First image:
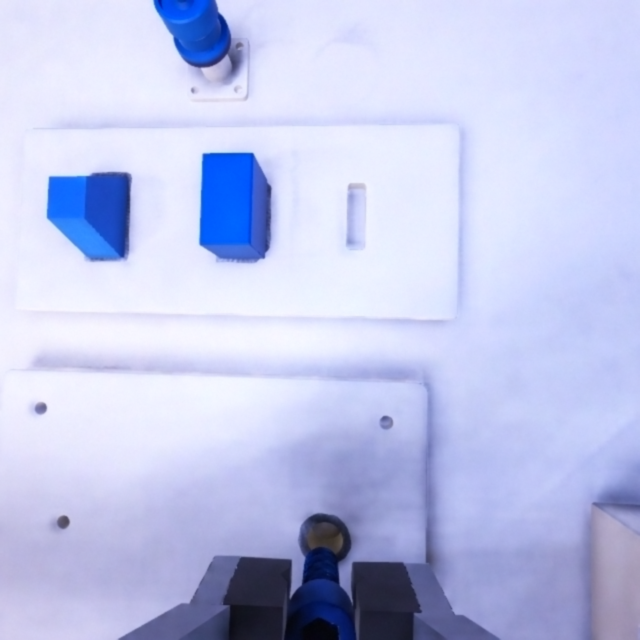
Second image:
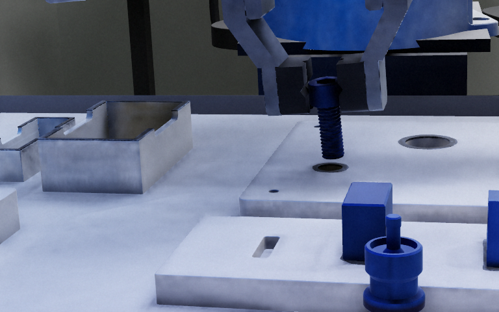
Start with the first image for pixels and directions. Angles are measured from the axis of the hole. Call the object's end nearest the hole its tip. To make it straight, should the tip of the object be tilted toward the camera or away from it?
The tip should be tilted 5° toward the camera.
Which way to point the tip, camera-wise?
Toward the camera.
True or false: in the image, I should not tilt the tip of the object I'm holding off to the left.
True
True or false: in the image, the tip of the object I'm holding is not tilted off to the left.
False
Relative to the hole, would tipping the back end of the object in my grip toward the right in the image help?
No
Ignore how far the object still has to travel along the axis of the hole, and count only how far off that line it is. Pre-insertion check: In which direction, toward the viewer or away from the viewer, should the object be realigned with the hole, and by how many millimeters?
Toward the viewer, 4 mm
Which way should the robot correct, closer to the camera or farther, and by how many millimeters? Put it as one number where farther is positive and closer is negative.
-4 mm
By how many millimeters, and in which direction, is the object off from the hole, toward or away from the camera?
4 mm away from the camera
